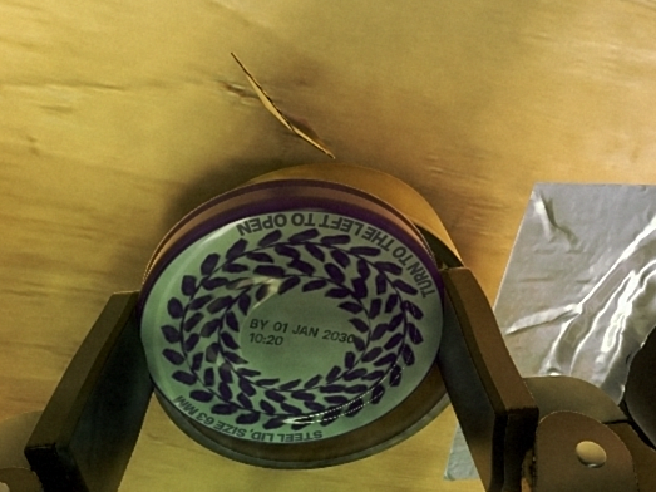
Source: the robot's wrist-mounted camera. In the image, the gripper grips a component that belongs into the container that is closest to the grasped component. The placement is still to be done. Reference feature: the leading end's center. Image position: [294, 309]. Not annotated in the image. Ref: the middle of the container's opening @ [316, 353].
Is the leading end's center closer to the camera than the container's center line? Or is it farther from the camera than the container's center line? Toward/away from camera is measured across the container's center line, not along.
Closer
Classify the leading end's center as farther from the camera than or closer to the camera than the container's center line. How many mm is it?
Closer, 17.0 mm
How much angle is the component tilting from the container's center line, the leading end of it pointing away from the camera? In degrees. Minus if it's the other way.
0
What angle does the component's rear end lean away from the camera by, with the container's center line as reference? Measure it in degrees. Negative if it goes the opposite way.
0
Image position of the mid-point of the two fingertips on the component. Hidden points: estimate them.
[293, 296]
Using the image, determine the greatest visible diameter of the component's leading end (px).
298 px
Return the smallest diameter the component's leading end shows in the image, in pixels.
235 px
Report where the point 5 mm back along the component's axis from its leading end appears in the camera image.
[294, 326]
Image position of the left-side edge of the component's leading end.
[143, 323]
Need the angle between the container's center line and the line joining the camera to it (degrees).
46°
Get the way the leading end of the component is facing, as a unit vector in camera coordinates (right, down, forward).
[-0.08, -0.40, 0.91]
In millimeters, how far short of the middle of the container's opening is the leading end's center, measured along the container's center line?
3.4 mm
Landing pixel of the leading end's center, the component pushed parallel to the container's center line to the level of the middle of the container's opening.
[293, 299]
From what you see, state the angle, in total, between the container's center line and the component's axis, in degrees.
0°
